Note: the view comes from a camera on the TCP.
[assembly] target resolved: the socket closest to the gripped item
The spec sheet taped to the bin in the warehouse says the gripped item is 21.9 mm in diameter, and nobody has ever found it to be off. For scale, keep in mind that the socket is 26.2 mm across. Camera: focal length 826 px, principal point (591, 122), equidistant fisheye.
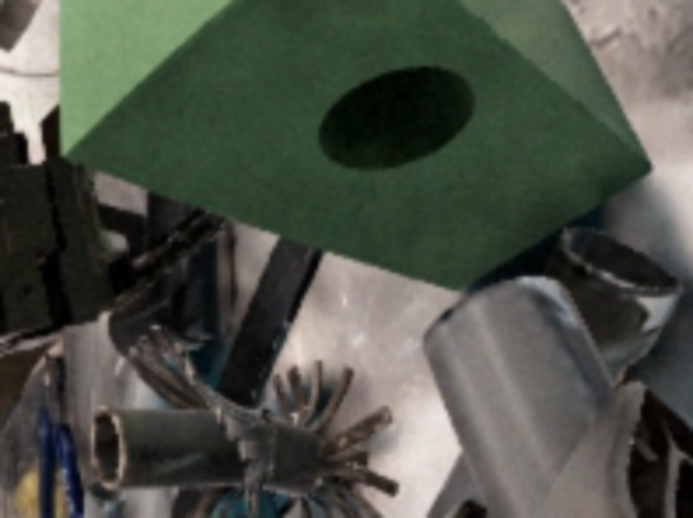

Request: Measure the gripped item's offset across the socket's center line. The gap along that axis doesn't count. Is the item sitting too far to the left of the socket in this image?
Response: No

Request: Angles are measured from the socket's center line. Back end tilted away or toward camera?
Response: toward
